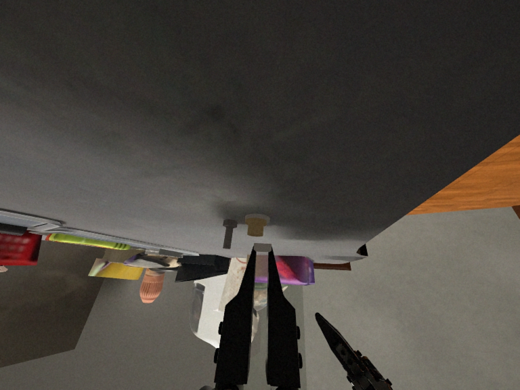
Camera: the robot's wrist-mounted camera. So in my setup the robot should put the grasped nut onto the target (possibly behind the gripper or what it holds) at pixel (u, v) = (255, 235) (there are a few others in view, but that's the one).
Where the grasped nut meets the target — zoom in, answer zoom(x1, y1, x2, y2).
zoom(210, 190, 310, 290)
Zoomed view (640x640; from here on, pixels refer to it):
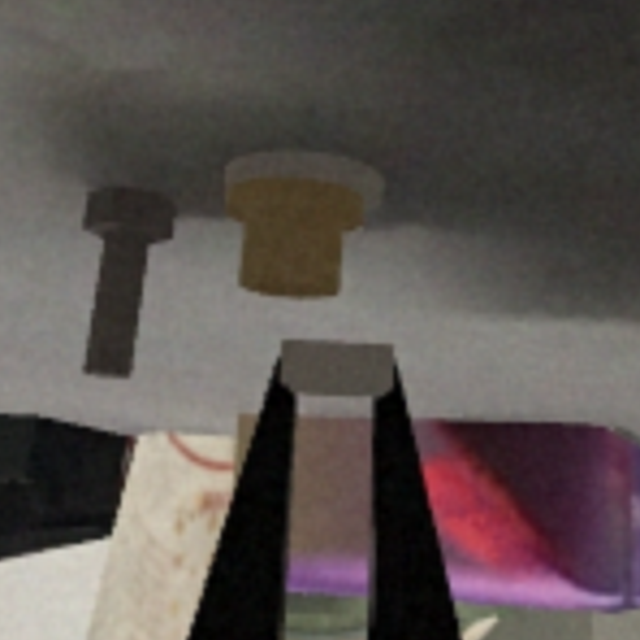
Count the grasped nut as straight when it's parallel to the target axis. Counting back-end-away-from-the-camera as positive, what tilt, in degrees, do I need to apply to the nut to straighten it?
-7.7 degrees
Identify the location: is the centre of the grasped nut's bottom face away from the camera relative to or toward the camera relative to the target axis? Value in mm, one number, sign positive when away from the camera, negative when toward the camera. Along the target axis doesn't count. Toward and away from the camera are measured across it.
8
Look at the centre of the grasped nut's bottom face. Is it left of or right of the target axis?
Right
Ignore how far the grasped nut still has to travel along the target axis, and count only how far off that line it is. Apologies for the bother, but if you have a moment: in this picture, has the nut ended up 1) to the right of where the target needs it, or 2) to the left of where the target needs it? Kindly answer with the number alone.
1
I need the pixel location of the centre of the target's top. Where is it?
(289,288)
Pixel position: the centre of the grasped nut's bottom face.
(337,342)
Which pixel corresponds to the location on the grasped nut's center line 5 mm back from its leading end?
(335,394)
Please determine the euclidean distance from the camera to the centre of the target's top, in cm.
10.4 cm
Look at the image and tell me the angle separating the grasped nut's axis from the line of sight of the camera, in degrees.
89.0 deg
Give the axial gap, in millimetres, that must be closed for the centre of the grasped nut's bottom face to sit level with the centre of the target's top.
3 mm
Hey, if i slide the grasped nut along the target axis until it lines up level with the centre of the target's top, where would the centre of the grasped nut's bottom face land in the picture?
(339,308)
